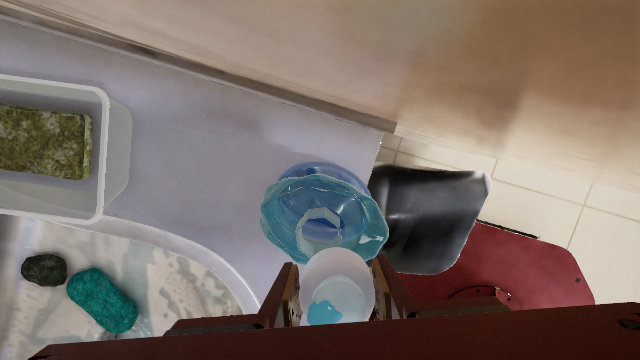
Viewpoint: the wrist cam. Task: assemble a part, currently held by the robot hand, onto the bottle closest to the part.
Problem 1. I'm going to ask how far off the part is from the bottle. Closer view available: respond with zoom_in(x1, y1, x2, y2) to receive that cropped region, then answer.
zoom_in(220, 160, 420, 360)
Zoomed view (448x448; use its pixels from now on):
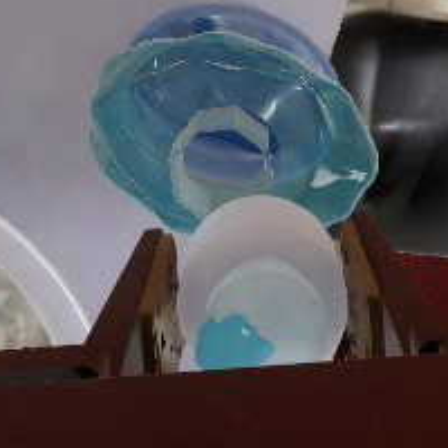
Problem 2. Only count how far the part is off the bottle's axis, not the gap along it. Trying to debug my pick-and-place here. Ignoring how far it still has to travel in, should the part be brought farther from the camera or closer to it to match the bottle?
Closer
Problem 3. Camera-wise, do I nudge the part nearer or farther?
nearer
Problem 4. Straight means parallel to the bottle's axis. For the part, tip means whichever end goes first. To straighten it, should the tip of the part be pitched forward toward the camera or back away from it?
The tip should be pitched forward toward the camera.
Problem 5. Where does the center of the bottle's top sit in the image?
(221, 174)
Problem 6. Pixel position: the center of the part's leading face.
(261, 271)
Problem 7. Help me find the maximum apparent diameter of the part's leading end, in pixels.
155 px
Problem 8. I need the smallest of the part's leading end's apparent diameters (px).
151 px
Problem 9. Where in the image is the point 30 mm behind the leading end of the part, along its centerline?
(262, 326)
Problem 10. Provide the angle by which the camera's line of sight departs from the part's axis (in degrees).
17.2°
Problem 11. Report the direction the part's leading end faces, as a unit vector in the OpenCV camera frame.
[0.03, -0.06, 1.00]
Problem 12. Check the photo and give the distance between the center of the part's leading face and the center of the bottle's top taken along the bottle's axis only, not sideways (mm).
34.8 mm
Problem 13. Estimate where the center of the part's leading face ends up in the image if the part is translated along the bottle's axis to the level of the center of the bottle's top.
(259, 216)
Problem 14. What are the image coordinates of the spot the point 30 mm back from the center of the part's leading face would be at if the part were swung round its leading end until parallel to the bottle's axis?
(263, 339)
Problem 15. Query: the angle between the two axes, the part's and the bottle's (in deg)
4.4°
